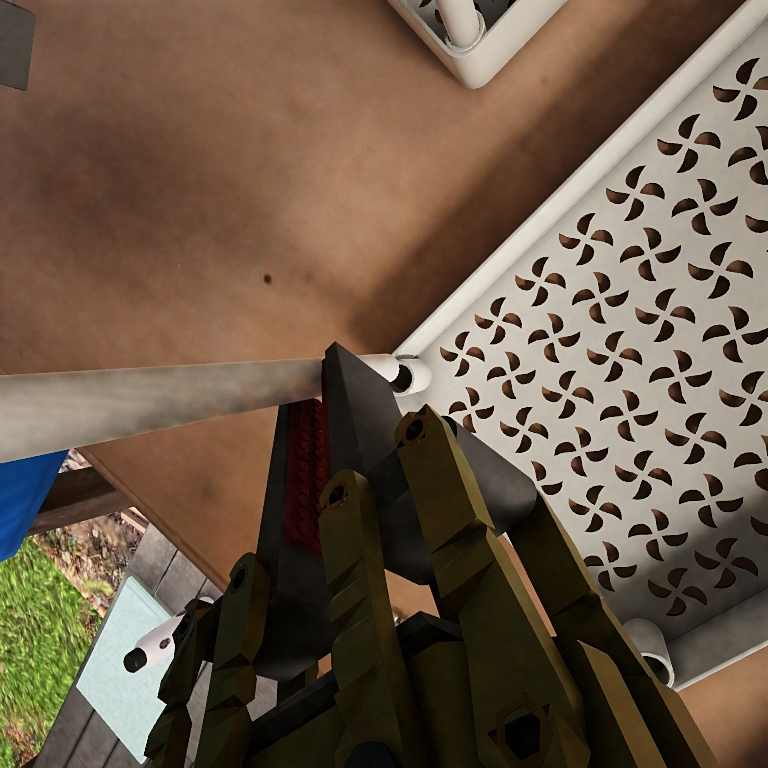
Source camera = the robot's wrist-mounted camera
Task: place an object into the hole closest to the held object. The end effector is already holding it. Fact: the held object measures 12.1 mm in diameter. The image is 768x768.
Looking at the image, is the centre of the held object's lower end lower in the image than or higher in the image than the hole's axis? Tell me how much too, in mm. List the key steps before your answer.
Leading end at [385, 368], hole at [398, 378]
Gap along the axis ≈ 10.1 mm
Pushed straight in, it lands at [394, 367]
Its miss has a component of 11.1 px toward the top of the picture
Scale that way ≈ 2.28 px/mm
Offset = 11.1 / 2.28 = 4.9 mm
So: Higher, 4.9 mm
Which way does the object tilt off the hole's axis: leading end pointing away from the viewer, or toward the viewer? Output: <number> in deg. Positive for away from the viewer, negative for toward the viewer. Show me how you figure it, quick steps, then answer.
If it were straight, the object would be seen about 22° from end-on
It's seen about 22° from end-on
Its back end leans 22 - 22 = 0°
So: 0
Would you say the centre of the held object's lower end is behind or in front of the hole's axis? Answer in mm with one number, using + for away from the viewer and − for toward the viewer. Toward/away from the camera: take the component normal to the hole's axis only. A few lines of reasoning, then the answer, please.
Leading end at [385, 368], hole at [398, 378]
Gap along the axis ≈ 10.1 mm
Pushed straight in, it lands at [394, 367]
Its miss has a component of 2.2 px away from the viewer
Scale that way ≈ 2.13 px/mm
Offset = 2.2 / 2.13 = 1.0 mm
So: 1.0
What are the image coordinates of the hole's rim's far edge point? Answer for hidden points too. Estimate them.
[385, 379]
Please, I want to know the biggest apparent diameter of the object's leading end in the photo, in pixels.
29 px
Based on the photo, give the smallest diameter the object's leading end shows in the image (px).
27 px
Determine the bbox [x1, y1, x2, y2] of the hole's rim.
[385, 363, 411, 392]
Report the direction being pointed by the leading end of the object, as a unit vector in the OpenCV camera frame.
[0.37, -0.08, 0.92]
